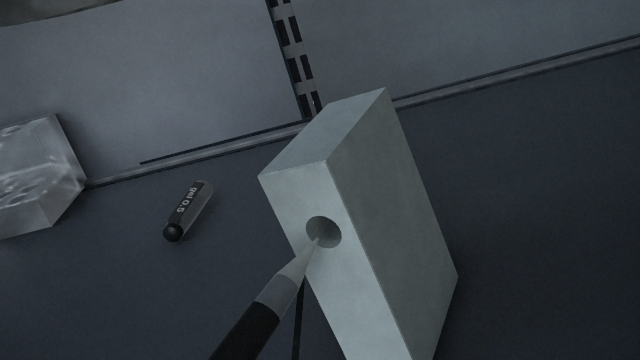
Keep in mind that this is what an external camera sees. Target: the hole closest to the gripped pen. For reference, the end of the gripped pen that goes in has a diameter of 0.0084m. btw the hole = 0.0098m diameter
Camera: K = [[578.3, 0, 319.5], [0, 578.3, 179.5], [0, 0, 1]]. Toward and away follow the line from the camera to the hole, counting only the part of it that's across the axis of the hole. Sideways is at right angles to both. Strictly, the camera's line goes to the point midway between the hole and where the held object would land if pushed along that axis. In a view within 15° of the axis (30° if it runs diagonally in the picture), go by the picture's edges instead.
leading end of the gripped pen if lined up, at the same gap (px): [319, 238]
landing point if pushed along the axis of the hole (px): [322, 232]
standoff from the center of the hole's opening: 2.7 mm
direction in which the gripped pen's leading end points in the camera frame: [0.50, -0.65, 0.58]
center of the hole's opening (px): [323, 232]

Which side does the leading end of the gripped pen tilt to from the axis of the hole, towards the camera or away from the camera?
towards
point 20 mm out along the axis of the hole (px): [290, 280]

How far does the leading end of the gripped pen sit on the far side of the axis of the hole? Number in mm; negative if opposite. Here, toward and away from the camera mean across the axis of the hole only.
0.4
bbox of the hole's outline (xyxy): [305, 215, 341, 248]
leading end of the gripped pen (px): [317, 238]
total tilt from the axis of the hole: 17°
